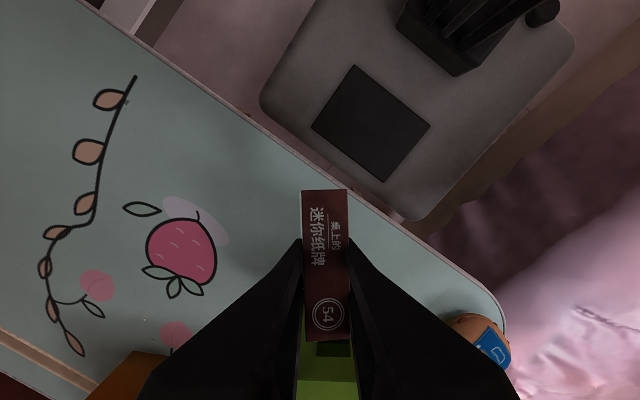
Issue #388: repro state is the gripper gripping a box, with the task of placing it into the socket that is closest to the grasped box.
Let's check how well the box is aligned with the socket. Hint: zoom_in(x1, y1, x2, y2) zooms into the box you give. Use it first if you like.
zoom_in(160, 40, 520, 400)
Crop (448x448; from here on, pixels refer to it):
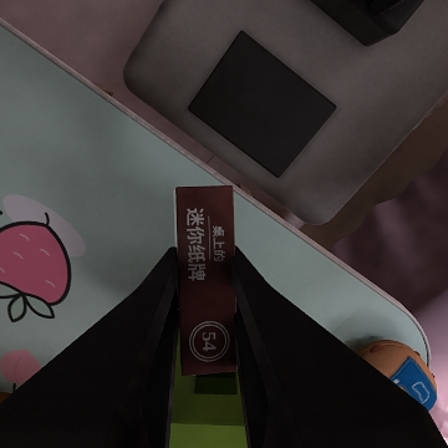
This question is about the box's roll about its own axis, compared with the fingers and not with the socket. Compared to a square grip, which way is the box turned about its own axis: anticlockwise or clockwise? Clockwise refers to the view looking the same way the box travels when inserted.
Anticlockwise
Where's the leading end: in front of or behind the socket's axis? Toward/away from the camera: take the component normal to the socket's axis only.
In front
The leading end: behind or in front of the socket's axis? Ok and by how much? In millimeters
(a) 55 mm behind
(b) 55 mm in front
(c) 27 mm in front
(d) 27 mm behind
c
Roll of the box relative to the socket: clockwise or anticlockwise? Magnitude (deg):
11° anticlockwise
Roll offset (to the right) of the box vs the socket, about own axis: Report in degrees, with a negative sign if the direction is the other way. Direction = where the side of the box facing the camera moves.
11
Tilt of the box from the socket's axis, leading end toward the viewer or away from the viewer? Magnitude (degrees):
14° toward
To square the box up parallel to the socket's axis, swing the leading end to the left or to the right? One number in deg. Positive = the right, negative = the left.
1
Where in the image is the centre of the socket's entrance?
(212, 355)
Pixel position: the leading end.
(203, 344)
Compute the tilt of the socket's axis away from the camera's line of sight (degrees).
49
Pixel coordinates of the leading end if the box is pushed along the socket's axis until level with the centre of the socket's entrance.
(206, 403)
